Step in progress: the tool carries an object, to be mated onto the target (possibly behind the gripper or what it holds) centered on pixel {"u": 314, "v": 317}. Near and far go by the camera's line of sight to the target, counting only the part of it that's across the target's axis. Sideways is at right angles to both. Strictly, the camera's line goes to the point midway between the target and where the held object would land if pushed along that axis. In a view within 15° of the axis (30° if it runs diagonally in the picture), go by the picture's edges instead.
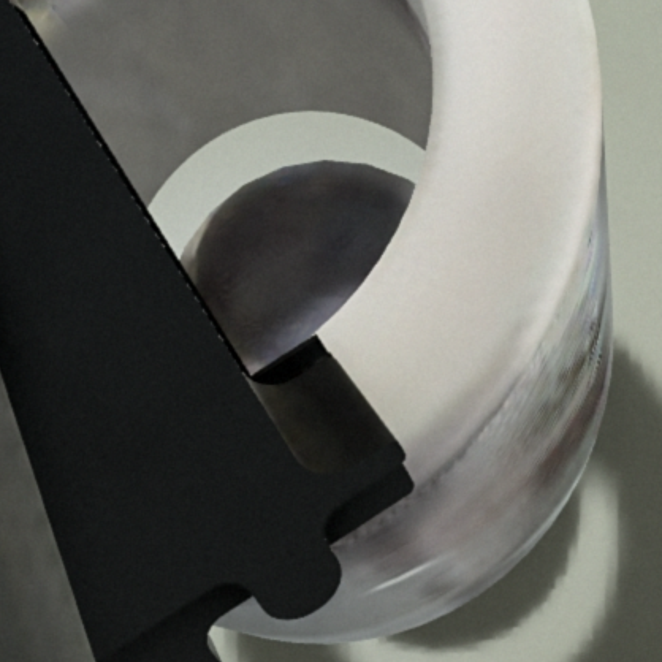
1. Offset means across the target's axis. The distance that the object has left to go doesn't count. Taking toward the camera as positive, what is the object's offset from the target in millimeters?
2 mm
